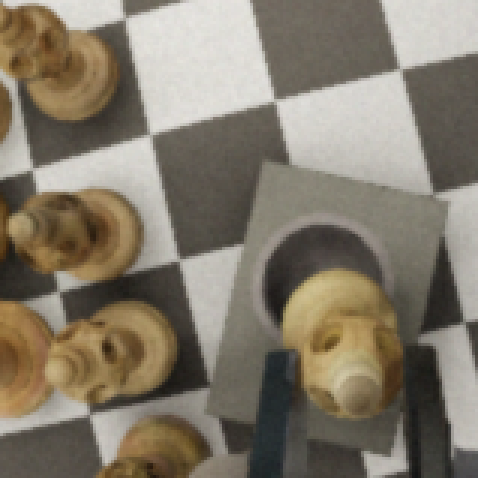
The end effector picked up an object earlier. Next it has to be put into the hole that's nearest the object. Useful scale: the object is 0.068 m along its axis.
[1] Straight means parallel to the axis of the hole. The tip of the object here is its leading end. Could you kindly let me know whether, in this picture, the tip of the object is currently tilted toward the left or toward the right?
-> The tip is tilted toward the left.
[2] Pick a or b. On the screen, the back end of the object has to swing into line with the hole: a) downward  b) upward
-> b
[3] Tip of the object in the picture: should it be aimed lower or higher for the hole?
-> lower
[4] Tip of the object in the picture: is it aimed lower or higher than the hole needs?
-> higher
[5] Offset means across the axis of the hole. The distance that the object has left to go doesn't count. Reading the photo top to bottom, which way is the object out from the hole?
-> Toward the bottom
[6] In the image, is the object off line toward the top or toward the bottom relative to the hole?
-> Toward the bottom
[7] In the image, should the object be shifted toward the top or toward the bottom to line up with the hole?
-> Toward the top
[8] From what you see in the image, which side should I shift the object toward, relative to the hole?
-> The left
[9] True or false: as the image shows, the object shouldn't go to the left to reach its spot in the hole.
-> False
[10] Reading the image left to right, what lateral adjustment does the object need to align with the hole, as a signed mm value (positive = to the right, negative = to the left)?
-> -4 mm
